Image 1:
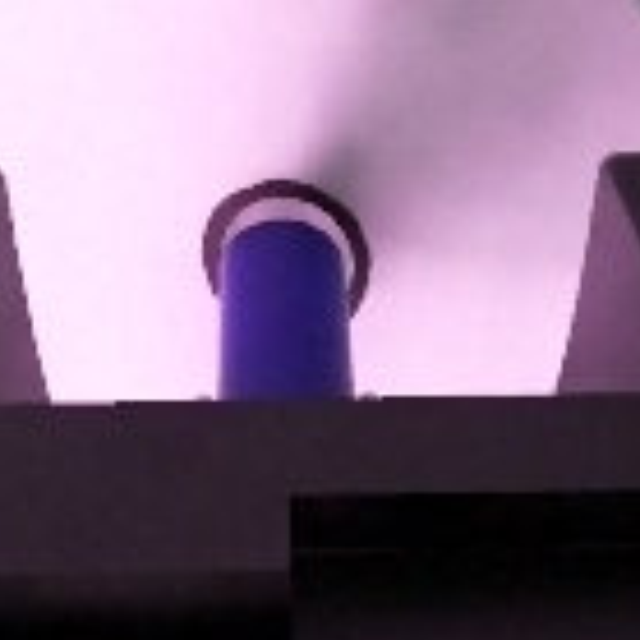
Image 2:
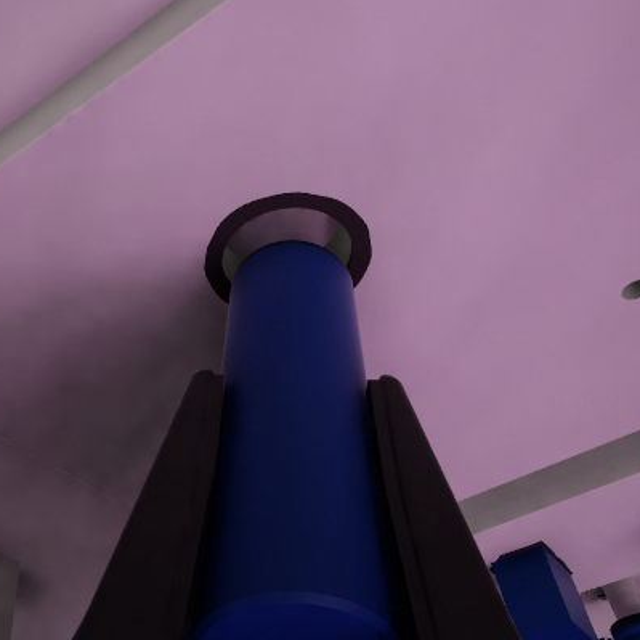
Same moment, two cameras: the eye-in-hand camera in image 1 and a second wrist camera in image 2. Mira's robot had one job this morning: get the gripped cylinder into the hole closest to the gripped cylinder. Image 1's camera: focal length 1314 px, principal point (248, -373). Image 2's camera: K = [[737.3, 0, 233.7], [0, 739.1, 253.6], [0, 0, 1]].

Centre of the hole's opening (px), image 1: (286, 260)
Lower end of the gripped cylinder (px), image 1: (281, 265)
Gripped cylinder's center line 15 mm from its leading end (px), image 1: (285, 367)
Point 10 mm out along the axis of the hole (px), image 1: (276, 308)
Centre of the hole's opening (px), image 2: (287, 259)
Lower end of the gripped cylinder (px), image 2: (291, 291)
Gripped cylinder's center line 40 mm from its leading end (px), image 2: (294, 559)
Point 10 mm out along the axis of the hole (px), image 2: (299, 315)
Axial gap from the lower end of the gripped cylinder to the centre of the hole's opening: 4 mm
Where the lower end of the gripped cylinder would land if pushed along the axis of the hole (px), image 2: (287, 269)
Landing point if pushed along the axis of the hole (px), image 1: (285, 246)
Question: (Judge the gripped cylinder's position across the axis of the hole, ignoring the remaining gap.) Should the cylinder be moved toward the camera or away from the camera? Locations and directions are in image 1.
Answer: away from the camera
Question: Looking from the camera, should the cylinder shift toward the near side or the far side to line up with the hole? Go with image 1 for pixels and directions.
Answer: Far side
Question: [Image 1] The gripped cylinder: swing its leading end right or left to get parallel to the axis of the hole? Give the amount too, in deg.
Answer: Right, 11 deg
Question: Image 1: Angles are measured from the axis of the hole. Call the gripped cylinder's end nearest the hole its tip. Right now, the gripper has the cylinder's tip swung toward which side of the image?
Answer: Left
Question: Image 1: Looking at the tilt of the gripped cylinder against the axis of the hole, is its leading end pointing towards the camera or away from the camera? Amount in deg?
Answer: Towards, 11 deg
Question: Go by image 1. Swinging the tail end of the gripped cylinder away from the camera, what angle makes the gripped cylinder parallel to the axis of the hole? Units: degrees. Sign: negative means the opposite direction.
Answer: -11
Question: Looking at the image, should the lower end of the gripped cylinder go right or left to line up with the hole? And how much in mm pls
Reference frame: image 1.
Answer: 0 mm
